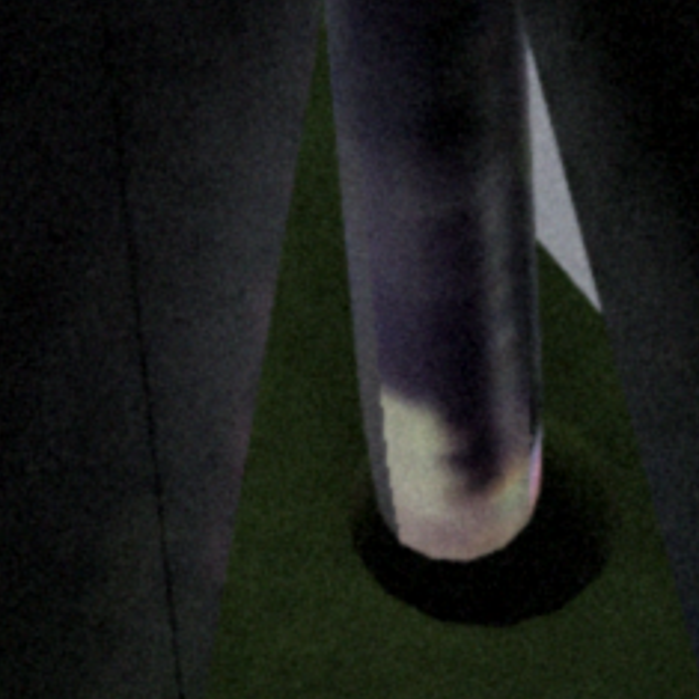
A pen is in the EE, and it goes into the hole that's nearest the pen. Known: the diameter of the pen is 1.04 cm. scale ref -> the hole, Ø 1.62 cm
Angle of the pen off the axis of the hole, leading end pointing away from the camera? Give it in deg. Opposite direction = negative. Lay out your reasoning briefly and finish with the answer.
Leading end at (458, 496)
30 mm back along its center line: (438, 206)
If it were straight, that would be at (475, 148)
The difference has a component of 55.3 px toward the camera
At about 14.49 px/mm, that's 55.3 / 14.49 = 3.8 mm
Its back end leans asin(3.8 / 30) = 7° that way, so its leading end points away from the camera
So: 7
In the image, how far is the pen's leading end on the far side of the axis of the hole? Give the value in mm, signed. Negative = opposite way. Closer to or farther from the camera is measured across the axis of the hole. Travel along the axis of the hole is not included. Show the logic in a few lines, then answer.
Leading end at (458, 496), hole at (484, 508)
Gap along the axis ≈ 0.6 mm
Pushed straight in, it lands at (457, 502)
Its miss has a component of 4.7 px away from the camera
Scale that way ≈ 14.32 px/mm
Offset = 4.7 / 14.32 = 0.3 mm
So: 0.3
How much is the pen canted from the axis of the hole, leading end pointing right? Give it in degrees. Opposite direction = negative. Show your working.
Leading end at (458, 496)
30 mm back along its center line: (438, 206)
If it were straight, that would be at (475, 148)
The difference has a component of 33.2 px left
At about 19.0 px/mm, that's 33.2 / 19.0 = 1.7 mm
Its back end leans asin(1.7 / 30) = 3° that way, so its leading end points right
So: 3
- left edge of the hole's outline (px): (346, 500)
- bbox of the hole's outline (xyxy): [348, 397, 619, 626]
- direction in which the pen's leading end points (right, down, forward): [0.02, 0.71, 0.71]
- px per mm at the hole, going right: 17.1
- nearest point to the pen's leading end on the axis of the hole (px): (484, 502)
